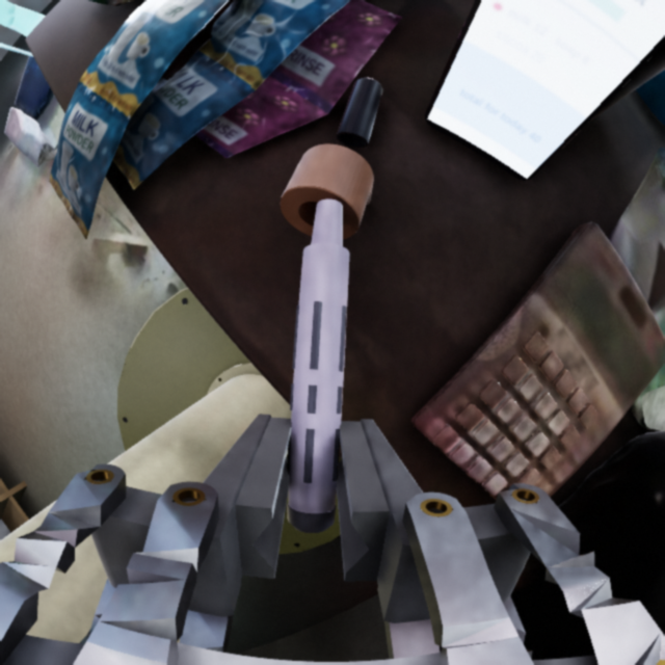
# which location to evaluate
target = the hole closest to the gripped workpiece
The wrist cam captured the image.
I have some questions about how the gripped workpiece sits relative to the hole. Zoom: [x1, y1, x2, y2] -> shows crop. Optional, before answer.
[200, 110, 430, 340]
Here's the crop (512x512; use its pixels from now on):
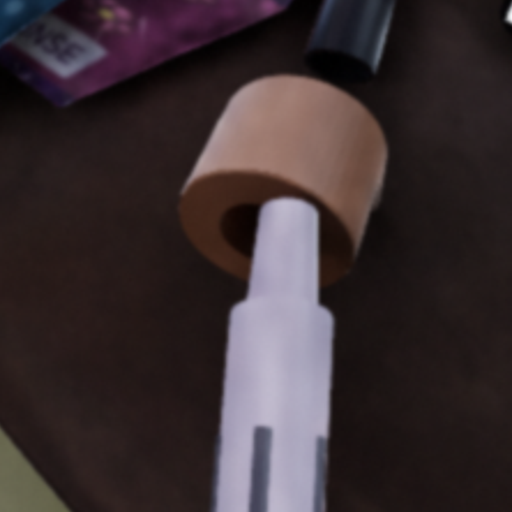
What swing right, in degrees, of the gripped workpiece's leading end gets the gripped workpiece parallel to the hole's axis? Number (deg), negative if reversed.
+14.9
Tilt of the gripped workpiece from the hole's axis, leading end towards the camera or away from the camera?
Towards
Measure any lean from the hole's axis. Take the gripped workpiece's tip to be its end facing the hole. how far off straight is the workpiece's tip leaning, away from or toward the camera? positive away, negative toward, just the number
-6.3°
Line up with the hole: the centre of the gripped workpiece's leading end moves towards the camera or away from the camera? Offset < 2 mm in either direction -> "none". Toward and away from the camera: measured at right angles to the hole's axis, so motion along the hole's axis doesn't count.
Away
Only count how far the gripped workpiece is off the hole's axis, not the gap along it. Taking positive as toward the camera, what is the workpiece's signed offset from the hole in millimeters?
+11.7 mm
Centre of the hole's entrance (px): [264, 236]
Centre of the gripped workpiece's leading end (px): [289, 213]
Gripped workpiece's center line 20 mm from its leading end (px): [281, 317]
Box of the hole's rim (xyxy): [219, 203, 310, 265]
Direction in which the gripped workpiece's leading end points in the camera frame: [0.06, -0.99, 0.15]
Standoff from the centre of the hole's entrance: 1.8 mm
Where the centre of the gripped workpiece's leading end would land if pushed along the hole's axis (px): [291, 205]
